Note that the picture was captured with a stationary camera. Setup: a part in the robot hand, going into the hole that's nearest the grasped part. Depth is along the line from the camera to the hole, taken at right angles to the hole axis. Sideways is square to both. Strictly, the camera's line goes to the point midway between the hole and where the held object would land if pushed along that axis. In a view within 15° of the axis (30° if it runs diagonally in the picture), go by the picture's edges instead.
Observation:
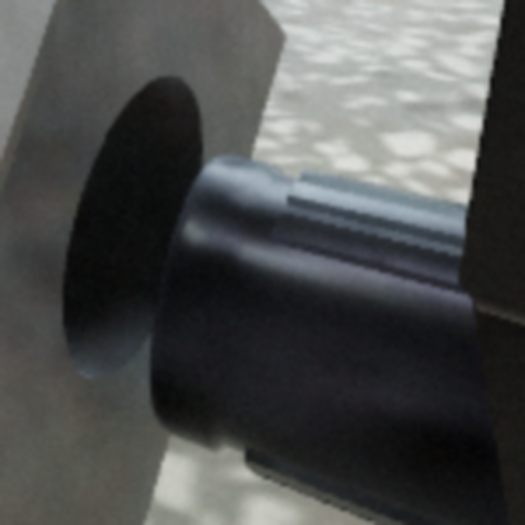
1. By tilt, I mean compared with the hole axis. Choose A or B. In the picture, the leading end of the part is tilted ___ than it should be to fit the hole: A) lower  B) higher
A
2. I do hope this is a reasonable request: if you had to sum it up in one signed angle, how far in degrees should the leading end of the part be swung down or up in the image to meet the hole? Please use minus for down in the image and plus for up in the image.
+4.0°
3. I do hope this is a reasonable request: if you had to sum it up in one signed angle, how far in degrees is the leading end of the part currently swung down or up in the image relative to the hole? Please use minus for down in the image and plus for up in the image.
-4.0°
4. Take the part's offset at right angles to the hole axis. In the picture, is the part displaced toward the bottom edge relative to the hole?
Yes
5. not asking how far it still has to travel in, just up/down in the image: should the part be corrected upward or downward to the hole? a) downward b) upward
b
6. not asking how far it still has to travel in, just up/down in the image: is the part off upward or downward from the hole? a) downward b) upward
a
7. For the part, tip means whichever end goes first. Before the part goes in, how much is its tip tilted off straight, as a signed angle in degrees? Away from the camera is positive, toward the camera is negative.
-3.6°
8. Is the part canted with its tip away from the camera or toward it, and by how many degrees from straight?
Tip toward the camera, 3.6°
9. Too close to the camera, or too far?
Too far.
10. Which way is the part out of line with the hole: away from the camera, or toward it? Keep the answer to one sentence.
It is out of line away from the camera.
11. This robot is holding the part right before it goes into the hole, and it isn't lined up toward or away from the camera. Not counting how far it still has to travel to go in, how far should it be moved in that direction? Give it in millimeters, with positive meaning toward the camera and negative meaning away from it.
+10.8 mm
